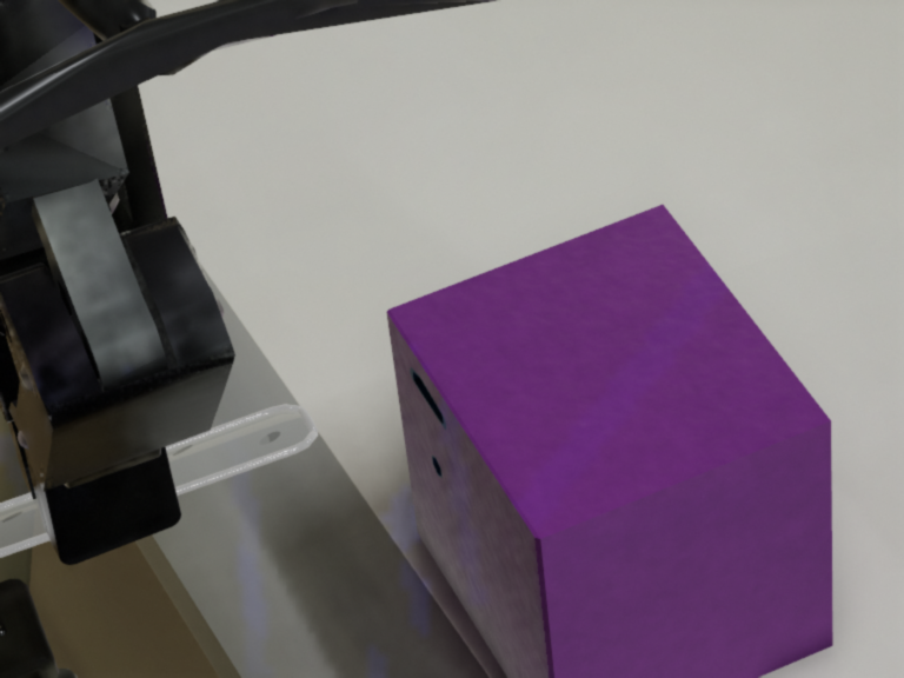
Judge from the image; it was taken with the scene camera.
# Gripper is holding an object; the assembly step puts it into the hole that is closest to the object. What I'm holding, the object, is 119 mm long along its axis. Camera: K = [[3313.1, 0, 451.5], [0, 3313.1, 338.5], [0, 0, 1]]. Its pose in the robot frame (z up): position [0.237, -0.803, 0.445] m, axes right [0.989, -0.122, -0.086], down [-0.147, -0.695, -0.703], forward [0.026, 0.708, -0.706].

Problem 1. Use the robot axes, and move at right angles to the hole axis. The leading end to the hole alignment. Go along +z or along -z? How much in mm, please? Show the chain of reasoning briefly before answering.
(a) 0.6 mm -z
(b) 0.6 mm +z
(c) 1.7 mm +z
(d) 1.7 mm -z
Move down in the image ≈ 3.5 mm, along [0.22, -0.70, -0.68]
Move farther from the camera ≈ -0.9 mm, along [-0.21, 0.65, -0.73]
z: 3.5 × -0.68 + -0.9 × -0.73 = -1.7 mm
Answer: d
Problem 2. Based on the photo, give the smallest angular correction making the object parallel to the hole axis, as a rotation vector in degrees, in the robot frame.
[0, -1, 1]
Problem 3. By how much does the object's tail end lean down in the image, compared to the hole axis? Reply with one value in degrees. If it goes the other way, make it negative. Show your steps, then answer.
Leading end at [311, 418]
30 mm back along its center line: [141, 481]
If it were straight, that would be at [142, 484]
The difference has a component of 3.4 px up in the image
At about 6.14 px/mm, that's 3.4 / 6.14 = 0.6 mm
Its tail end leans asin(0.6 / 30) = 1° that way, so its leading end points down in the image
Answer: -1
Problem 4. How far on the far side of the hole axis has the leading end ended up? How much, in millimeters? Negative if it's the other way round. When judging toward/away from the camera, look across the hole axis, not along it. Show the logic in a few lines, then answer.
Leading end at [311, 418], hole at [427, 395]
Gap along the axis ≈ 19.6 mm
Pushed straight in, it lands at [418, 376]
Its miss has a component of 1.3 px farther from the camera
Scale that way ≈ 1.36 px/mm
Offset = 1.3 / 1.36 = 1.0 mm
Answer: +1.0
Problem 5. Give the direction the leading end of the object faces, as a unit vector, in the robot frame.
[0.96, 0.29, -0.02]
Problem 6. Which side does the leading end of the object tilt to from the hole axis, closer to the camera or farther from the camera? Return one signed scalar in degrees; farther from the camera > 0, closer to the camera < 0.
0
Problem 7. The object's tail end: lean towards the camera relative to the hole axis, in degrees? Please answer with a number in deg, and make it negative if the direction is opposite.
0
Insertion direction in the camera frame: [0.91, -0.35, 0.24]
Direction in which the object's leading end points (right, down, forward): [0.91, -0.33, 0.25]
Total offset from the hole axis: 3.6 mm
